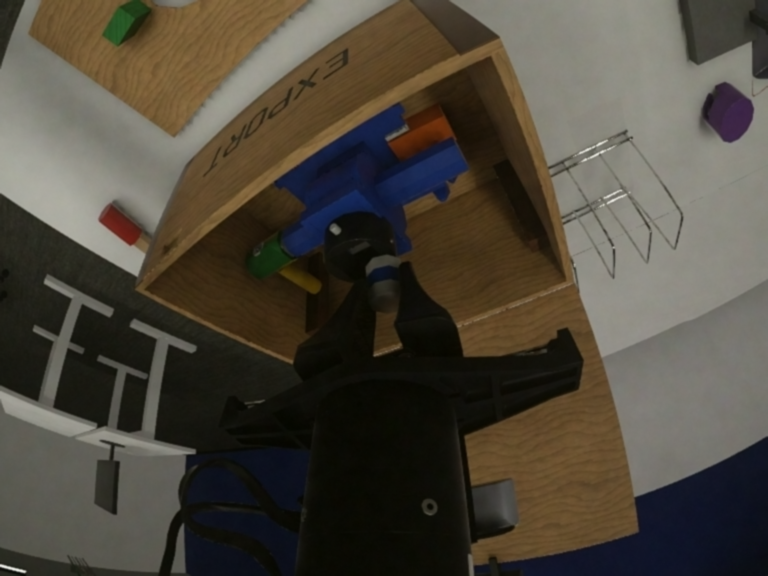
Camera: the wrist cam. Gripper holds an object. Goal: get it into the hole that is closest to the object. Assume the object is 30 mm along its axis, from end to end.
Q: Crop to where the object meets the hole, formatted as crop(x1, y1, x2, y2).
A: crop(300, 180, 470, 350)
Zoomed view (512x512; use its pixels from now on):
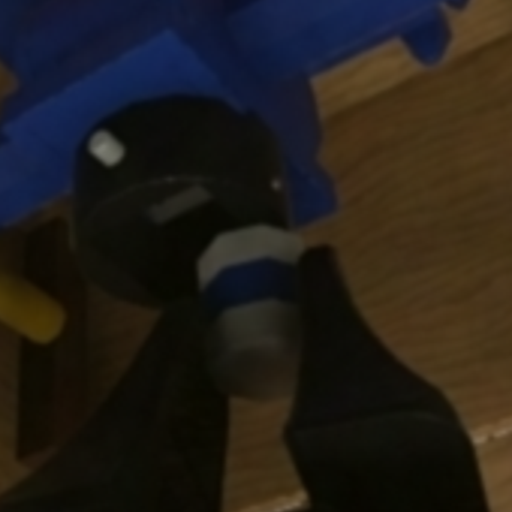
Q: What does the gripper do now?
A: Move the object 15 mm to the left and 2 mm toward the viewer. Then push it straight in.
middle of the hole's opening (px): (182, 250)
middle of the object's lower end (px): (254, 254)
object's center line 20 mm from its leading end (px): (263, 333)
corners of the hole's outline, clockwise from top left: (83, 241), (198, 183), (278, 259), (169, 307)
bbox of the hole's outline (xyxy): [83, 183, 278, 307]
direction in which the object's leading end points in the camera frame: [-0.09, -0.82, 0.56]
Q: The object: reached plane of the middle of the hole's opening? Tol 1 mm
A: yes
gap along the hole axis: 1 mm
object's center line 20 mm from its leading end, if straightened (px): (263, 334)
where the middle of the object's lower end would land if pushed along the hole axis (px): (253, 251)
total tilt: 0.4°
